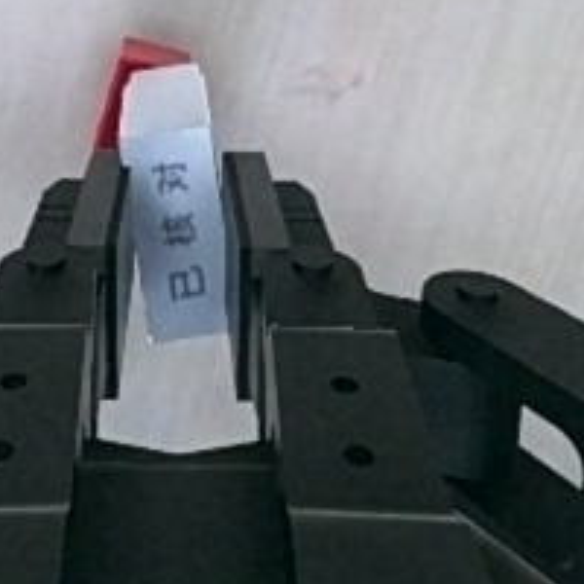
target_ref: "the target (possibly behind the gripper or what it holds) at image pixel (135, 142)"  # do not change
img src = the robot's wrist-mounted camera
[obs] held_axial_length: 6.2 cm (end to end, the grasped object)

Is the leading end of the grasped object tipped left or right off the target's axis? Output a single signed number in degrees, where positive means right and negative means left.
0.4

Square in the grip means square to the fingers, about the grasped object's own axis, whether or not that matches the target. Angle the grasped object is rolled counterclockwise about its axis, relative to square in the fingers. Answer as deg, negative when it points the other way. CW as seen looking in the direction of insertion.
9.0

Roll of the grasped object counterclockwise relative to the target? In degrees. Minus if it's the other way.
24.8

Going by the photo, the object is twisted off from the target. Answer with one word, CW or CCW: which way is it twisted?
CCW

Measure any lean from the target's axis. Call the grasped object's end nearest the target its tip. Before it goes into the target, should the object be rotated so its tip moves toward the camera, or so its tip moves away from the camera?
It should be rotated so its tip moves toward the camera.

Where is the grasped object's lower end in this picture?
(175, 143)

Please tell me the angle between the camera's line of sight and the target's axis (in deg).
18.7

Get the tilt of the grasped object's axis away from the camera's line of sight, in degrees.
13.4

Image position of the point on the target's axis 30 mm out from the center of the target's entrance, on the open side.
(131, 192)

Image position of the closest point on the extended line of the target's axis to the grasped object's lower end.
(135, 146)

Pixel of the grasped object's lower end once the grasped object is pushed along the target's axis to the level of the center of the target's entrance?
(175, 139)

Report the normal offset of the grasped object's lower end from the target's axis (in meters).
0.0090
